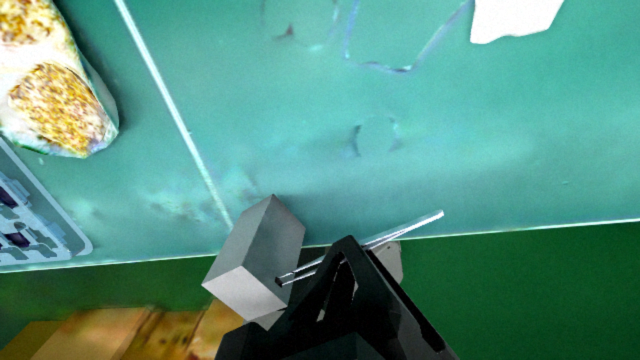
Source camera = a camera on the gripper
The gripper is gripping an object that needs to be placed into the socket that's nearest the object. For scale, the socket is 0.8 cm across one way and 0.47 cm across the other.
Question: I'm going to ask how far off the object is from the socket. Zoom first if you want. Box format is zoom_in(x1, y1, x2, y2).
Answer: zoom_in(230, 240, 330, 340)
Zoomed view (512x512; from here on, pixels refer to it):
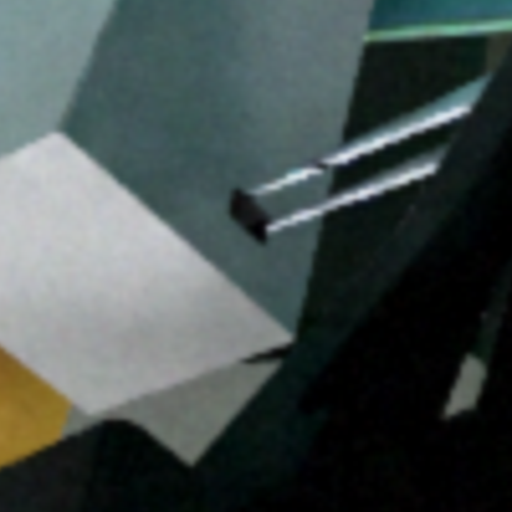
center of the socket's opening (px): (249, 216)
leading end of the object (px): (257, 212)
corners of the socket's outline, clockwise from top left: (235, 184), (272, 218), (264, 247), (226, 213)
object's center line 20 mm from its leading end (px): (374, 162)
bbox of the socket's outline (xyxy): [226, 184, 272, 247]
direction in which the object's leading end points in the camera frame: [-0.81, 0.46, 0.37]
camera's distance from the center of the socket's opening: 20.9 cm
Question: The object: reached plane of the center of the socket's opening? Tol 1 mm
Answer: no
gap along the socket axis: 3.0 mm
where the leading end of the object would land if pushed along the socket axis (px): (241, 218)
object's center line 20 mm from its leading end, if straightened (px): (373, 164)
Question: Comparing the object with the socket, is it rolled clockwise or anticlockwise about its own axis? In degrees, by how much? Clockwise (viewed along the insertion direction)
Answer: Hard to tell from this view: somewhere between 26.0° clockwise and 9.0° anticlockwise. A closer look or another angle would help.
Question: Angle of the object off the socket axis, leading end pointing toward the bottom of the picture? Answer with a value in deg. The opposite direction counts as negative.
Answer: 0.5
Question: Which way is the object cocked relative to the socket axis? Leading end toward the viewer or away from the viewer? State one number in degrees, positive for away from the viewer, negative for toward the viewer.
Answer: -1.2
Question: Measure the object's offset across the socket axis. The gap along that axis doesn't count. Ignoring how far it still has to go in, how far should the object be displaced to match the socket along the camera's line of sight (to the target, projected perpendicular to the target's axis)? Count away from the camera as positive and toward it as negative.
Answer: +1.9 mm
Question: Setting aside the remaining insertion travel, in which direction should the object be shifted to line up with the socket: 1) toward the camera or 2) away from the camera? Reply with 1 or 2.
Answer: 2
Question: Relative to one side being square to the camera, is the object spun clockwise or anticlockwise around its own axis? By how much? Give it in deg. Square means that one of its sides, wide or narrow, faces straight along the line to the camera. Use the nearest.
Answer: Can't tell exactly from this view: probably between 0.0° and 36.0° anticlockwise. A closer look or another angle would help.
